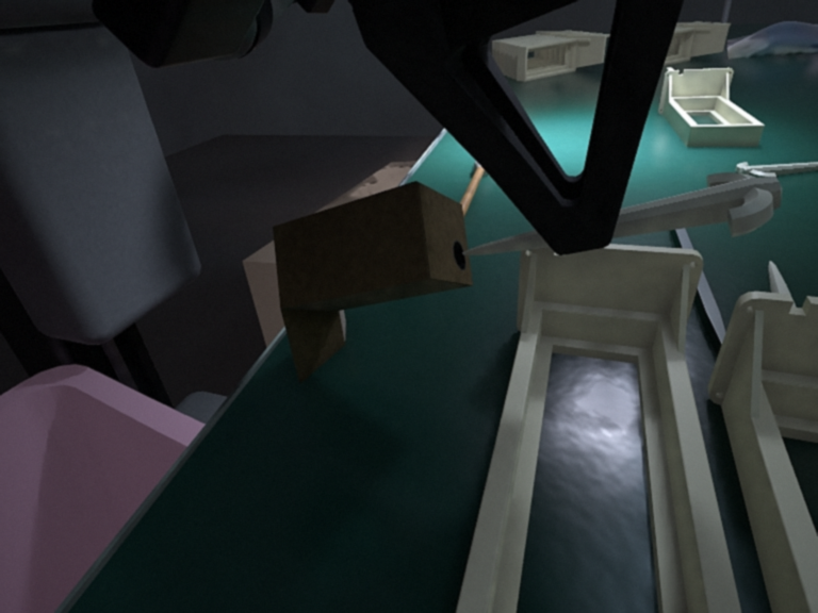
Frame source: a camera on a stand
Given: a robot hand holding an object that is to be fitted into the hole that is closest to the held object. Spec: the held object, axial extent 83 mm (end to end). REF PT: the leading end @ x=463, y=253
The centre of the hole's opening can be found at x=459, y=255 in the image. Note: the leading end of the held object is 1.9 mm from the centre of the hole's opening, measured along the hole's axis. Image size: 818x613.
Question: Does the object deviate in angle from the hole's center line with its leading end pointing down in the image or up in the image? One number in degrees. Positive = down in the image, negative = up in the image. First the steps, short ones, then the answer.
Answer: Leading end at x=463, y=253
50 mm back along its center line: x=632, y=220
If it were straight, that would be at x=631, y=216
The difference has a component of 4.1 px down in the image
At about 3.67 px/mm, that's 4.1 / 3.67 = 1.1 mm
Its back end leans asin(1.1 / 50) = 1° that way, so its leading end points up in the image
Answer: -1
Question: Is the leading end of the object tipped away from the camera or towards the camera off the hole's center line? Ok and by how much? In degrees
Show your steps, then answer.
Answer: If it were straight, the object would be seen about 68° from end-on
It's seen about 70° from end-on
Its back end leans 70 - 68 = 2° away from the camera, so its leading end points towards the camera
Answer: towards, 2°
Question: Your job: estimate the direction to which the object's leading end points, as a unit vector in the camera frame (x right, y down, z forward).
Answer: [-0.88, 0.13, 0.46]
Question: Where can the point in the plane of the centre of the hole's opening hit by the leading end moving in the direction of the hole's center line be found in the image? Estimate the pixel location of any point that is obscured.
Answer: x=457, y=254
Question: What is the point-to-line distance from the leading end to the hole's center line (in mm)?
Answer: 1.6 mm
